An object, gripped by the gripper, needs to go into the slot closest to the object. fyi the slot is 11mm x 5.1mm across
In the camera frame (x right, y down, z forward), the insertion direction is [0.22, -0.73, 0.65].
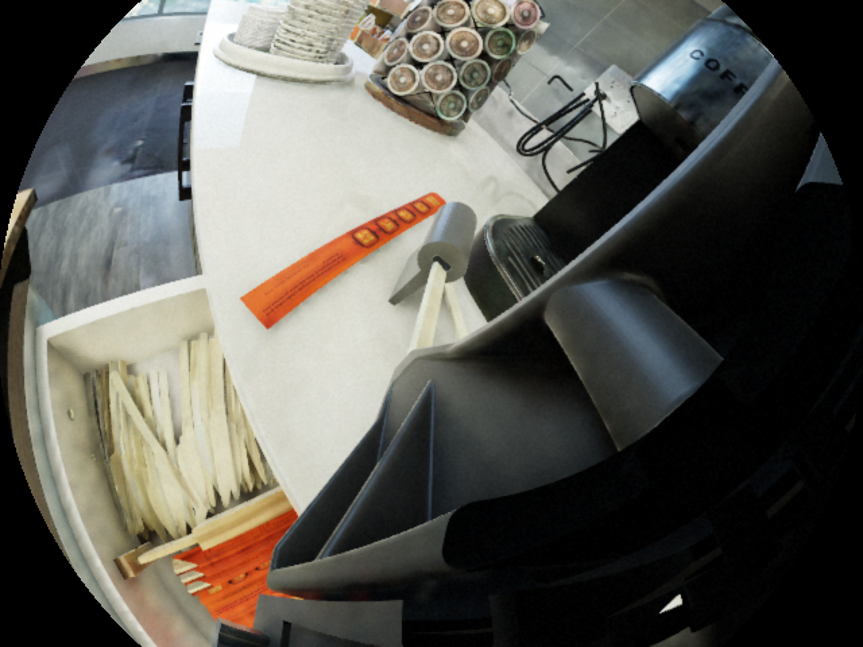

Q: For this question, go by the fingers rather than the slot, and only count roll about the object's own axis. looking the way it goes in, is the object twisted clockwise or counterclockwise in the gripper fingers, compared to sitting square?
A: clockwise
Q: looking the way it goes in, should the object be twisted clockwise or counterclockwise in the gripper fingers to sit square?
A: counterclockwise
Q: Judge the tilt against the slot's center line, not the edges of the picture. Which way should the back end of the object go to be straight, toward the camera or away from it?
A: Away from the camera, by 5°.
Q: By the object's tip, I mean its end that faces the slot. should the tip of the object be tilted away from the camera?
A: no
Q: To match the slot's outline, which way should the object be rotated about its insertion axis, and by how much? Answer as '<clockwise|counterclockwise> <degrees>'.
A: counterclockwise 14
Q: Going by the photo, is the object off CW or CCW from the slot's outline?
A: It's off 14° CW.
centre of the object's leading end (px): [439, 267]
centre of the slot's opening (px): [441, 263]
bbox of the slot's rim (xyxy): [431, 254, 452, 272]
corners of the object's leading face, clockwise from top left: [432, 262], [438, 259], [447, 272], [441, 274]
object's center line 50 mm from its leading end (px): [423, 336]
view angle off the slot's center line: 38°
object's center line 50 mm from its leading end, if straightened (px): [415, 340]
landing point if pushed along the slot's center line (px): [441, 263]
